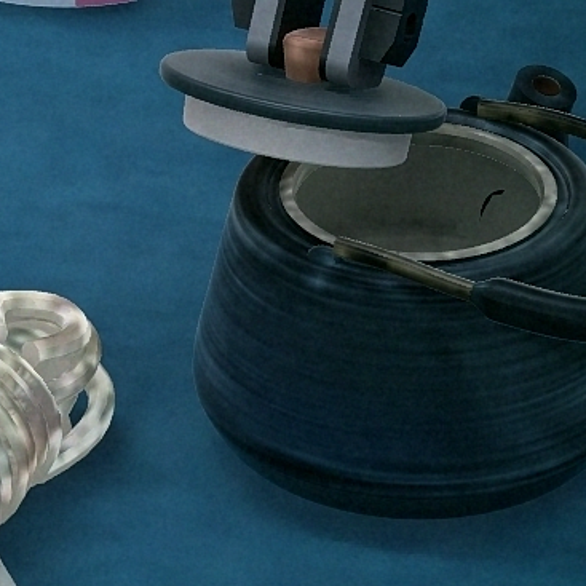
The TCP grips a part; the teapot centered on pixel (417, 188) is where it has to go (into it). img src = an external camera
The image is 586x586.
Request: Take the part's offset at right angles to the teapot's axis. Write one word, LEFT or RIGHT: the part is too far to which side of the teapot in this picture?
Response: LEFT
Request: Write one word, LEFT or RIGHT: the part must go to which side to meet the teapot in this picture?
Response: RIGHT
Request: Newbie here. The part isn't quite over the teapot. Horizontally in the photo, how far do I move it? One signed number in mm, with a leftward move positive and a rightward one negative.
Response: -26.5 mm
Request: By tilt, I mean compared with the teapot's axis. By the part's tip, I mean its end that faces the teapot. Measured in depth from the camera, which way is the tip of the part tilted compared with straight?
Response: Toward the camera
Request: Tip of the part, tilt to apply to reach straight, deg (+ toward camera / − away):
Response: -19.1°
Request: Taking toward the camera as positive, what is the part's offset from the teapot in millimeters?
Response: 4.0 mm
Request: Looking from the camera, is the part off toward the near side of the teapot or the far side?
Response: Near side
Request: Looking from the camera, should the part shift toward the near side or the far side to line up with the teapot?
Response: Far side
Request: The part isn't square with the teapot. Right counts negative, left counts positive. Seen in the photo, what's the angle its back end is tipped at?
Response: -9.0°
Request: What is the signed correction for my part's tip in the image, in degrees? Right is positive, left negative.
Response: 9.0°
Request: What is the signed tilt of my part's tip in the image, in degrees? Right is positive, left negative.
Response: -9.0°
